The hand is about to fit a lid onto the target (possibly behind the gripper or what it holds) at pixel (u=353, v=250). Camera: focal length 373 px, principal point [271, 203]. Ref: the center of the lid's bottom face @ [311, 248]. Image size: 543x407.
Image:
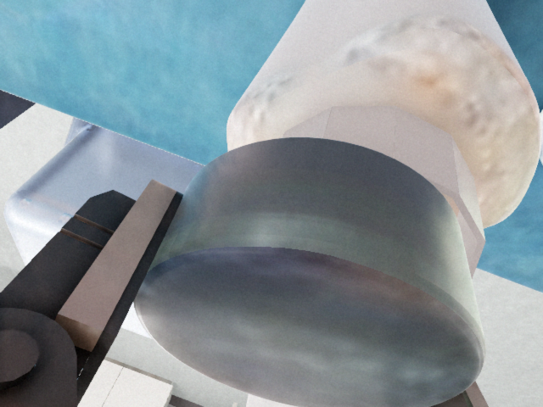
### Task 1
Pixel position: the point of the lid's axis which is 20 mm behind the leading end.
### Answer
[298, 332]
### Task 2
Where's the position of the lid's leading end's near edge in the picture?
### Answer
[324, 137]
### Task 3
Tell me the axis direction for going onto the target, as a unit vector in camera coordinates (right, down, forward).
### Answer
[0.26, -0.68, 0.69]
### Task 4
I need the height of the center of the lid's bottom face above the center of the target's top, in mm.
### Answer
6.0 mm
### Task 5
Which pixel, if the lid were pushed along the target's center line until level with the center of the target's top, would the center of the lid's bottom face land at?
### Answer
[315, 229]
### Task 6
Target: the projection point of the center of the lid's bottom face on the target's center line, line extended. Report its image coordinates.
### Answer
[351, 270]
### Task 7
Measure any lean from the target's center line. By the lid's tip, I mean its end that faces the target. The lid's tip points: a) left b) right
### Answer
a
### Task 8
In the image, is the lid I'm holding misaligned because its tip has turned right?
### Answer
No
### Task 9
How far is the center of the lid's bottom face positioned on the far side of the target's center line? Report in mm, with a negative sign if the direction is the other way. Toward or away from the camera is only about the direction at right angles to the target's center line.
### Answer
-4.8
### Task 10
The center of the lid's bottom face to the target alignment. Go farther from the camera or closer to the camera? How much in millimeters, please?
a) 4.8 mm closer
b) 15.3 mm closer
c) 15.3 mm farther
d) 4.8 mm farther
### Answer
d
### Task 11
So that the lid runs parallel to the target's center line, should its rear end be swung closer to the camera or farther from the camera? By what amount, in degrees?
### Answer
closer, 1.3°
